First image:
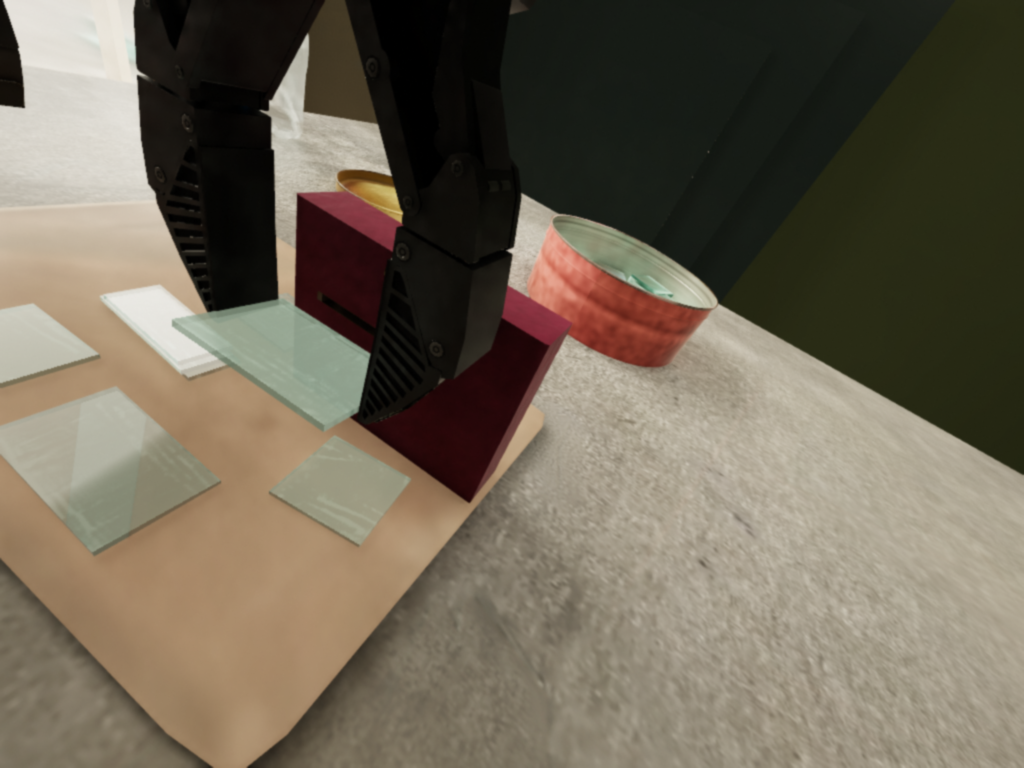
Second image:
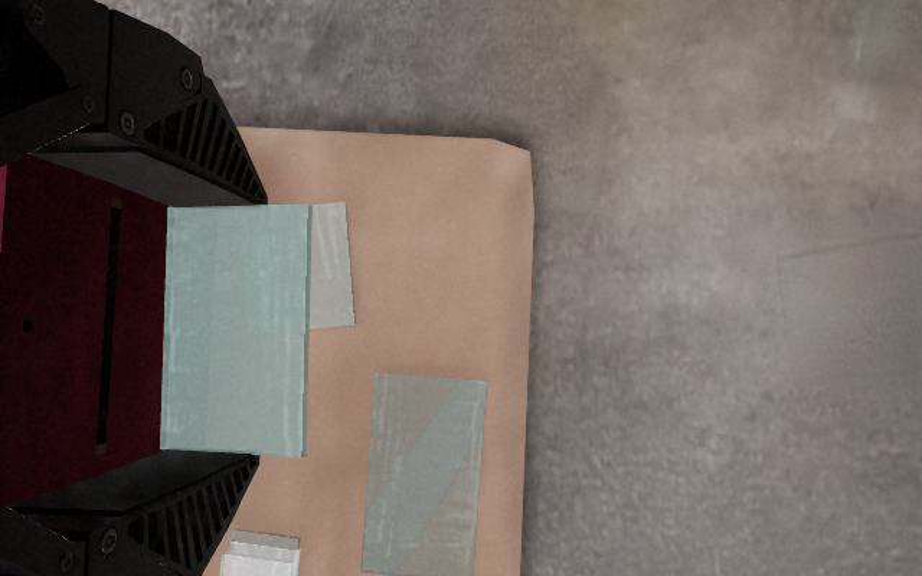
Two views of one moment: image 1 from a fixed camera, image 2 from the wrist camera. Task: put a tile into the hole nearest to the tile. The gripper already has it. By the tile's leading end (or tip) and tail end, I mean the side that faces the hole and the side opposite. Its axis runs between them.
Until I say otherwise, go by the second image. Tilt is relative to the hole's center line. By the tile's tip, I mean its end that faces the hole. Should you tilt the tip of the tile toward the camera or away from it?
toward

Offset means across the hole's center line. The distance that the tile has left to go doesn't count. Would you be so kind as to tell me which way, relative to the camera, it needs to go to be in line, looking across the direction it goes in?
Away from the camera
